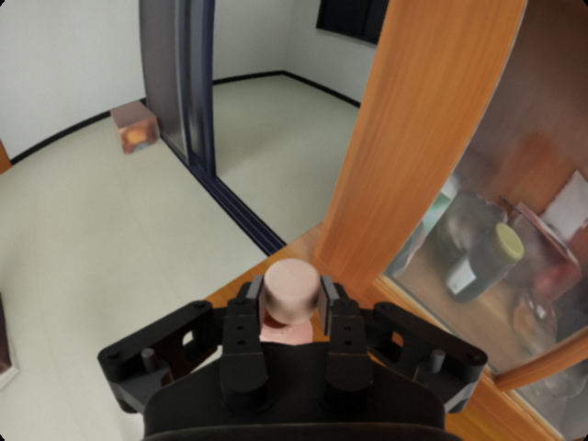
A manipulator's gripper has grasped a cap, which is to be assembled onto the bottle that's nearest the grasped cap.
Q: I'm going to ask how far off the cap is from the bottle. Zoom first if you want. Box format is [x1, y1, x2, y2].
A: [230, 250, 340, 360]
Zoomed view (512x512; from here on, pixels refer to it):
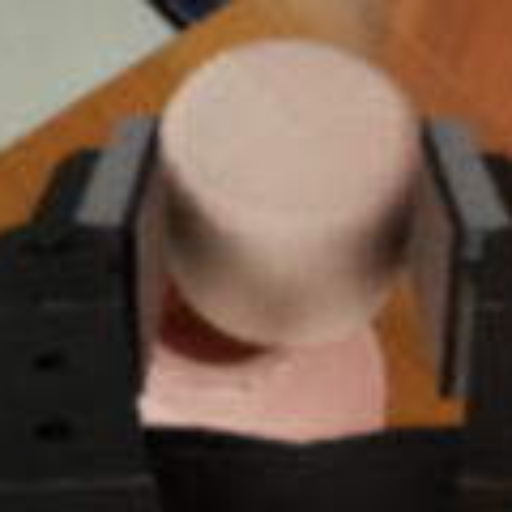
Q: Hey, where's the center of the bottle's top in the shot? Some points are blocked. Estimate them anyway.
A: (218, 282)
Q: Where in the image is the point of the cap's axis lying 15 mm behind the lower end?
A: (289, 184)
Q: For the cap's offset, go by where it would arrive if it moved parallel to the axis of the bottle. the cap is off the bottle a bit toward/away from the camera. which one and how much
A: away, 4.2 mm
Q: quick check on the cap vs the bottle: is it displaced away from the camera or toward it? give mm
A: away from the camera, 4.2 mm
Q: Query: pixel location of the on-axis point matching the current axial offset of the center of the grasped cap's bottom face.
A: (224, 255)
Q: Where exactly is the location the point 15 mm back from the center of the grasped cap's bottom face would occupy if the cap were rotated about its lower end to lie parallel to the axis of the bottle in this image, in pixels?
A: (302, 200)
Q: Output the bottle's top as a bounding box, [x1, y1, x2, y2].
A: [118, 194, 317, 376]
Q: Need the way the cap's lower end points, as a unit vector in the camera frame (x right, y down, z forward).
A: [-0.03, 0.79, 0.61]
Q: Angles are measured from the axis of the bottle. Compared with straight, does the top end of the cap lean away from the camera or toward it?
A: away
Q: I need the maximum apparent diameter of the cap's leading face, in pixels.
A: 236 px
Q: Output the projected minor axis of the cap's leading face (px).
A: 193 px
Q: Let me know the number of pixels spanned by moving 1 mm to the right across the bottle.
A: 6.7
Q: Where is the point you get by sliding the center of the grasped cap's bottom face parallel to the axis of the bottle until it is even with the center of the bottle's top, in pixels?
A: (278, 272)
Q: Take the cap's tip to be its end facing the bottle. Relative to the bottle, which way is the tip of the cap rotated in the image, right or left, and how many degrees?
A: Right, 9 degrees
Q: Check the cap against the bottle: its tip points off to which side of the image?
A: Right
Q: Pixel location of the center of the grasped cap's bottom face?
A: (287, 245)
